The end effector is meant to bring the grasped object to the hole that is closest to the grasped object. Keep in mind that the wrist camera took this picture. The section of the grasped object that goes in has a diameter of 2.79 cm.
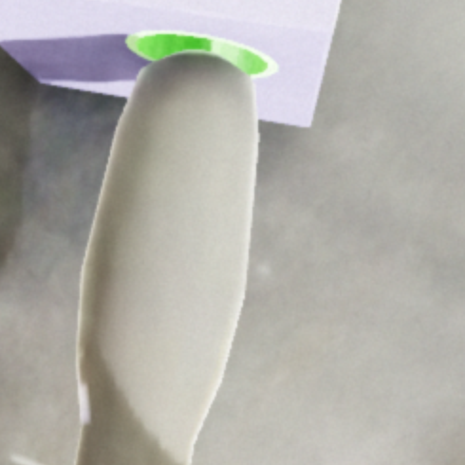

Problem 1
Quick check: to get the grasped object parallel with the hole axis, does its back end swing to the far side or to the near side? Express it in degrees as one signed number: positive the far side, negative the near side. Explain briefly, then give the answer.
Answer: If it were straight, the grasped object would be seen about 77° from end-on
It's seen about 64° from end-on
Its back end leans 77 - 64 = 13° to the near side, so its leading end points to the far side
Answer: 13
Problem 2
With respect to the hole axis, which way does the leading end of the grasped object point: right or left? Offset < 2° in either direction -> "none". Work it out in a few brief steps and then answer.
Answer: Leading end at [201, 64]
50 mm back along its center line: [155, 292]
If it were straight, that would be at [149, 295]
The difference has a component of 4.8 px right
At about 4.71 px/mm, that's 4.8 / 4.71 = 1.0 mm
Its back end leans asin(1.0 / 50) = 1° that way, so its leading end points left
Answer: none
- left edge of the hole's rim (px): [134, 43]
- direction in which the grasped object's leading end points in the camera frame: [0.21, -0.97, 0.10]
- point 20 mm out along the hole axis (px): [179, 149]
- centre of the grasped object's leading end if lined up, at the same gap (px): [198, 66]
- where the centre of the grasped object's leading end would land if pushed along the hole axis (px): [203, 54]
